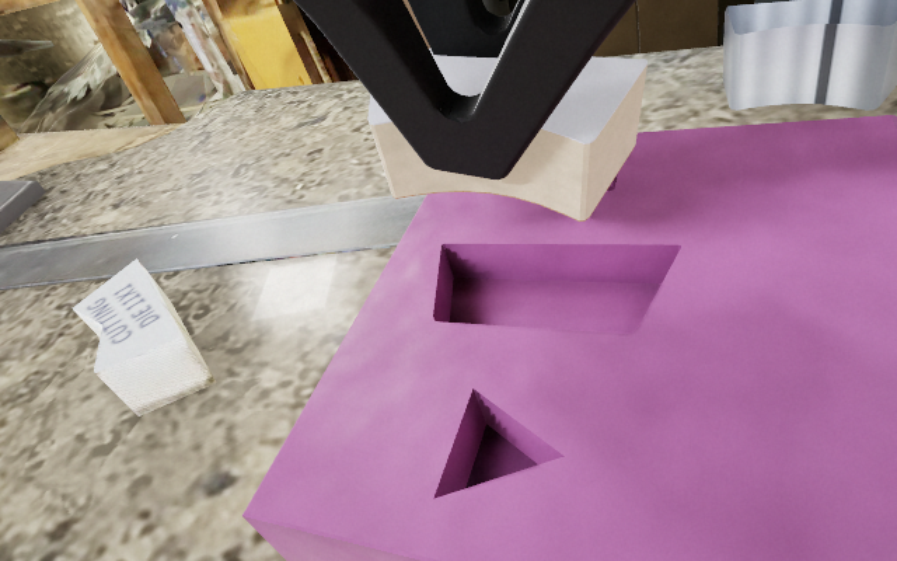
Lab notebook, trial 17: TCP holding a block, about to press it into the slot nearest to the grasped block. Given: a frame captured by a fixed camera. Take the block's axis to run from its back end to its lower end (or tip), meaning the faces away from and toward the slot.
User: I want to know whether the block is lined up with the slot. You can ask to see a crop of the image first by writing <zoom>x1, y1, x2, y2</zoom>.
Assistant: <zoom>280, 0, 820, 540</zoom>
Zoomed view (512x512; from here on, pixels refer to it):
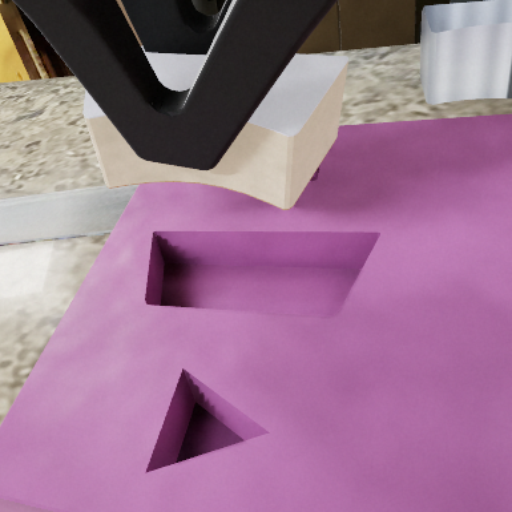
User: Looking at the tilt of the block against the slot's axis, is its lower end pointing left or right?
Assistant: left
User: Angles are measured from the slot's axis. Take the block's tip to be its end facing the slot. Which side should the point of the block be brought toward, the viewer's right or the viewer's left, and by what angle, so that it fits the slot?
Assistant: The viewer's right, 6°
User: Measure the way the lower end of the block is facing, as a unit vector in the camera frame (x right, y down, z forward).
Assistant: [0.14, 0.57, 0.81]
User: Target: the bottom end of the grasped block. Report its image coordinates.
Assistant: [206, 160]
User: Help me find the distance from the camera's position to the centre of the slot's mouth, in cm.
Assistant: 12.1 cm
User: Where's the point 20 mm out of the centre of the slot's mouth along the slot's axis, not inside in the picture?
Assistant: [229, 191]
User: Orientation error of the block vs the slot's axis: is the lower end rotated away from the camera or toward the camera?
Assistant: away
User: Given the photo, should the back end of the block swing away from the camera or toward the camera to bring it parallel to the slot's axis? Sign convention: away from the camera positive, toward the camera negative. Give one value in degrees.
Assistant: 14
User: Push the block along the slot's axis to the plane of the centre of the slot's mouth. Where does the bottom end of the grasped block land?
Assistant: [226, 244]
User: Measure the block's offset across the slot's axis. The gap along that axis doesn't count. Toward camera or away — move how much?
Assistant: 9.2 mm toward the camera.
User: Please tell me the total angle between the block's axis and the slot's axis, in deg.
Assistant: 15
